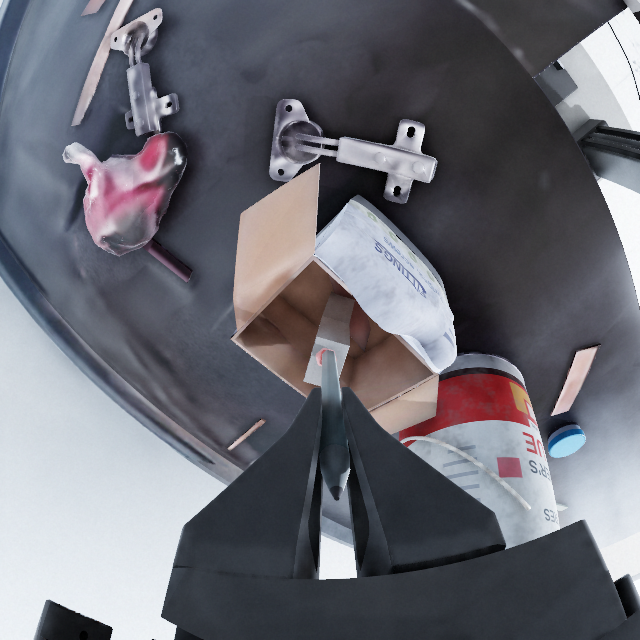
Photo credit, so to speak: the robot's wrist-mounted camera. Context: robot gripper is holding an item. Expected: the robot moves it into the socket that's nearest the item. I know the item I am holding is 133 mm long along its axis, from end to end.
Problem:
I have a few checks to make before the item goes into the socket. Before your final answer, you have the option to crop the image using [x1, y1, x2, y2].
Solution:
[270, 300, 370, 400]
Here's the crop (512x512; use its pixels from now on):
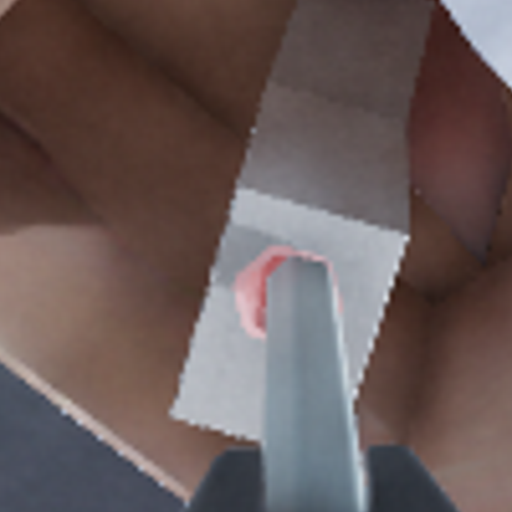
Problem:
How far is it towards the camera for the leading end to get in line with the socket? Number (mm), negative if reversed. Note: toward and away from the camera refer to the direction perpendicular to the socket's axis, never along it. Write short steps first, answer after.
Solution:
Leading end at [301, 287], socket at [287, 297]
Gap along the axis ≈ 1.3 mm
Pushed straight in, it lands at [301, 283]
Its miss has a component of 15.7 px nearer to the camera
Scale that way ≈ 7.48 px/mm
Offset = 15.7 / 7.48 = 2.1 mm
Answer: -2.1
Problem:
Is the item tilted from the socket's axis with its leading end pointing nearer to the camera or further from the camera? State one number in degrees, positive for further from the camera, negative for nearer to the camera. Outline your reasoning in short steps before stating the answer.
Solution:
If it were straight, the item would be seen about 23° from end-on
It's seen about 14° from end-on
Its back end leans 23 - 14 = 9° nearer to the camera, so its leading end points further from the camera
Answer: 9
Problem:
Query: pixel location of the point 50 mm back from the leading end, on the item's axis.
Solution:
[309, 420]
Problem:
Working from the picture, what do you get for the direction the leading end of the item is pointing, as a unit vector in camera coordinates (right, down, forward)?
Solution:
[0.01, -0.13, 0.99]
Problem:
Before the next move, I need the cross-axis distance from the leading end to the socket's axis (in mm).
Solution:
2.6 mm
